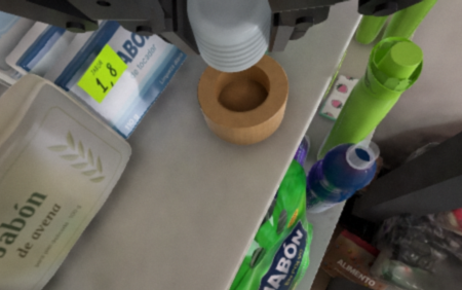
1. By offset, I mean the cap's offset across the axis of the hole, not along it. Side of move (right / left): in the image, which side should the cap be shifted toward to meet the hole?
Right

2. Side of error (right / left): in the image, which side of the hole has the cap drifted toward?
Left

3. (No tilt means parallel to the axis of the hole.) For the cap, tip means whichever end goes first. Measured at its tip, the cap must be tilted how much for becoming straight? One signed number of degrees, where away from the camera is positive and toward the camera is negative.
-12°

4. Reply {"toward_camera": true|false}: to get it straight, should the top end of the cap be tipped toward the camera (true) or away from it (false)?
{"toward_camera": false}

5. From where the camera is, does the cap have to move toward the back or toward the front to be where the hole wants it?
back
